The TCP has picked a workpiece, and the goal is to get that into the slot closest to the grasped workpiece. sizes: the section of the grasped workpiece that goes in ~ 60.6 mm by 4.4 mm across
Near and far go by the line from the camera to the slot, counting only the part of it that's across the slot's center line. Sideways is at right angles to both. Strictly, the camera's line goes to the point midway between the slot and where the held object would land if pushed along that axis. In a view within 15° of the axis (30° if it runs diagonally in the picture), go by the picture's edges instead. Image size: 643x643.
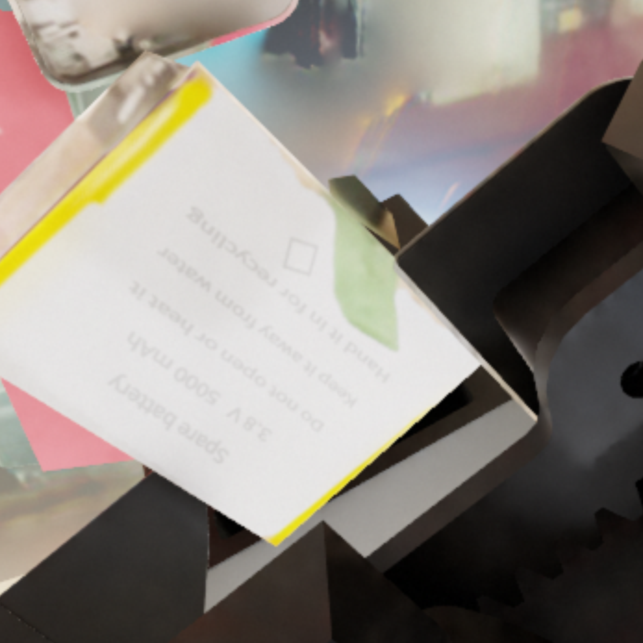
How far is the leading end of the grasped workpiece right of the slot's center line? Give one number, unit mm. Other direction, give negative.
7.5
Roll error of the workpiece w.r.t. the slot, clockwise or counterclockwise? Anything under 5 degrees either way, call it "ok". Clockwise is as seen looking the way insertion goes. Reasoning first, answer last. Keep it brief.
Across its leading end, its midline runs from (277, 538) to (485, 357)
Matched to the slot, that would run from (278, 541) to (484, 355)
So it's rolled about 1° clockwise
So: ok
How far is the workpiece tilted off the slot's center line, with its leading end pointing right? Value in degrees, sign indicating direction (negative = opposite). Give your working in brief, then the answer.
Leading end at (379, 450)
50 mm back along its center line: (208, 315)
If it were straight, that would be at (292, 280)
The difference has a component of 91.6 px left
At about 5.85 px/mm, that's 91.6 / 5.85 = 15.7 mm
Its rear end leans asin(15.7 / 50) = 18° that way, so its leading end points right
So: 18
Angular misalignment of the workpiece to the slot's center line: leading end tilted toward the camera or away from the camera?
Toward
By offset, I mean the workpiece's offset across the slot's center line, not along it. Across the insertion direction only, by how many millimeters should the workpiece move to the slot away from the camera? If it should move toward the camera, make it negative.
+12.2 mm
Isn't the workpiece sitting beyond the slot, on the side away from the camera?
No
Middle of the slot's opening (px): (343, 456)
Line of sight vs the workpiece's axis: 49 degrees
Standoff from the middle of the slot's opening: 10.9 mm
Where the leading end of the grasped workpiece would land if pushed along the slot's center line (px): (394, 478)
